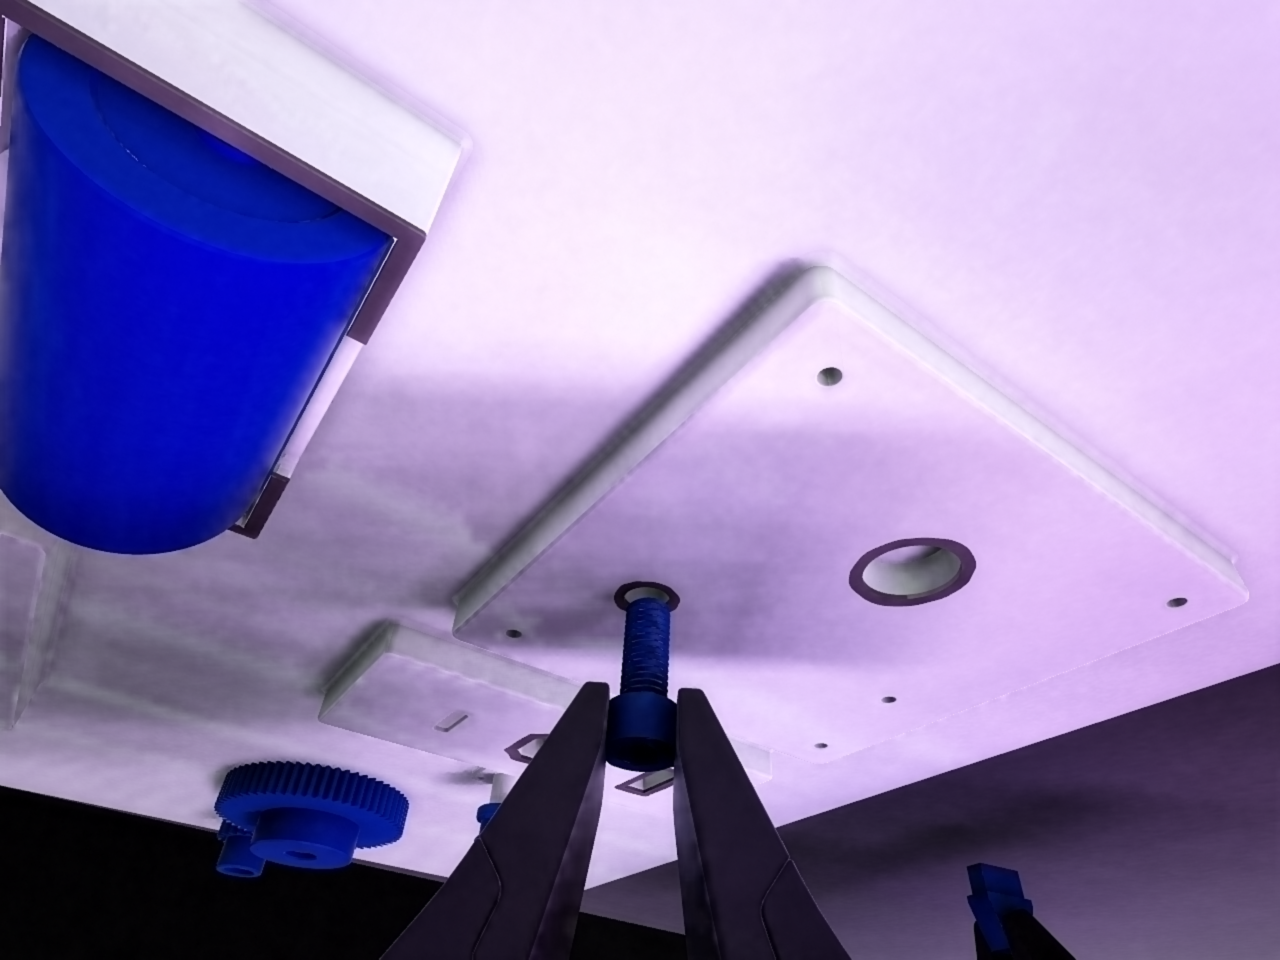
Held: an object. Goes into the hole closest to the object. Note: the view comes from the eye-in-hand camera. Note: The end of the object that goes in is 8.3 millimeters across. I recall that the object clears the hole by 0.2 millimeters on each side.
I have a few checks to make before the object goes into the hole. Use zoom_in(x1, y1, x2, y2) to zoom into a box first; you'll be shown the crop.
zoom_in(520, 520, 790, 790)
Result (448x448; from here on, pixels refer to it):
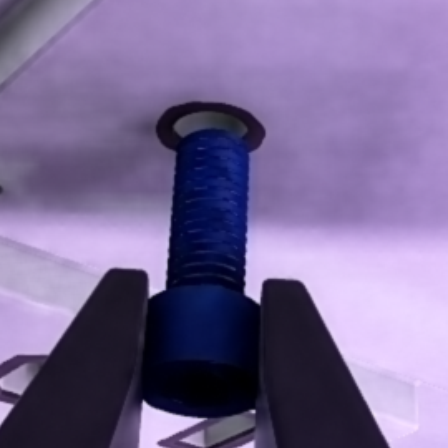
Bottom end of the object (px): (213,150)
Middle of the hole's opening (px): (210,132)
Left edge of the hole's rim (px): (172,130)
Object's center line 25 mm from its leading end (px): (201,360)
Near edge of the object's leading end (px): (214,128)
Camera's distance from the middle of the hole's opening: 15.0 cm
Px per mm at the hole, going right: 8.6
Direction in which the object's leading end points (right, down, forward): [0.06, -0.71, 0.70]
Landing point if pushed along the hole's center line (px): (214,117)
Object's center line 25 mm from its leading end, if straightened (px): (204,367)
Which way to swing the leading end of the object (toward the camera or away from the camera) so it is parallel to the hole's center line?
Toward
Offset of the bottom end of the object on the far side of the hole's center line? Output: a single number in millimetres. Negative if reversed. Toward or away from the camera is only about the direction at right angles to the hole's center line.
-3.2
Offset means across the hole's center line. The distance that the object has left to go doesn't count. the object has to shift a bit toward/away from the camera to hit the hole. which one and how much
away, 3.2 mm
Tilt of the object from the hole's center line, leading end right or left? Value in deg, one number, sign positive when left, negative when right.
-0.8
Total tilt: 3.9°
